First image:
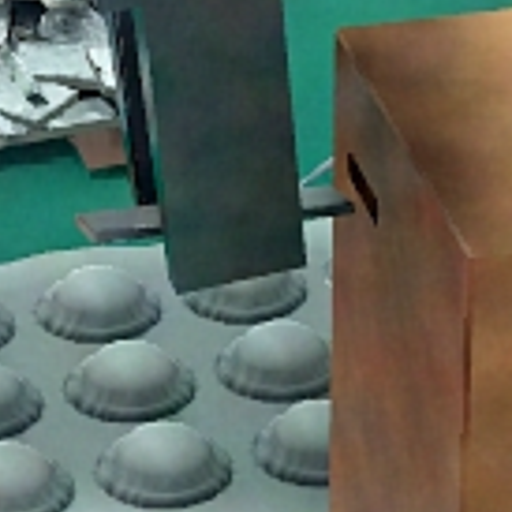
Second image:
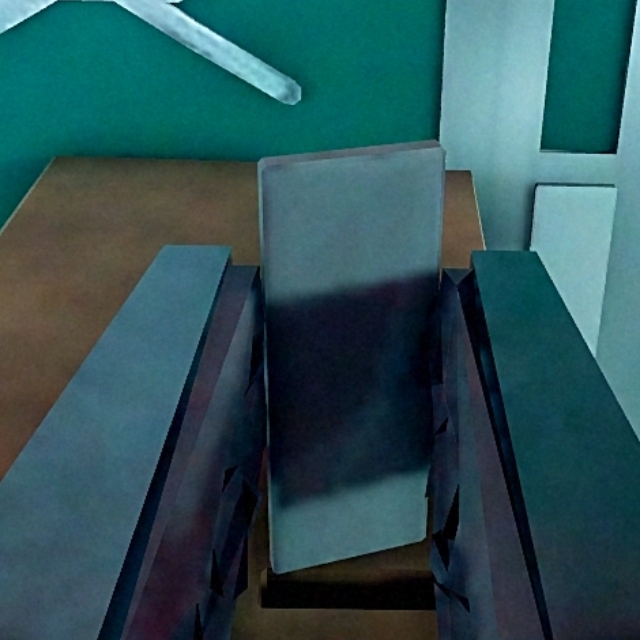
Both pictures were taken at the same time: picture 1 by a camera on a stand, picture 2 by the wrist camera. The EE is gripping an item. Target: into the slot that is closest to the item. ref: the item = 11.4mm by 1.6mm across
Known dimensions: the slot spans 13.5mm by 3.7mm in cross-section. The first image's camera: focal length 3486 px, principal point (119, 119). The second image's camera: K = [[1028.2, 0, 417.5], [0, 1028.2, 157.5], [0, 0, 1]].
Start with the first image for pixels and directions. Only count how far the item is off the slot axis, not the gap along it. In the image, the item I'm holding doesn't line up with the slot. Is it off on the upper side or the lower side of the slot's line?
lower
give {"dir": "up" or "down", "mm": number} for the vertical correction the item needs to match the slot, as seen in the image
{"dir": "up", "mm": 1}
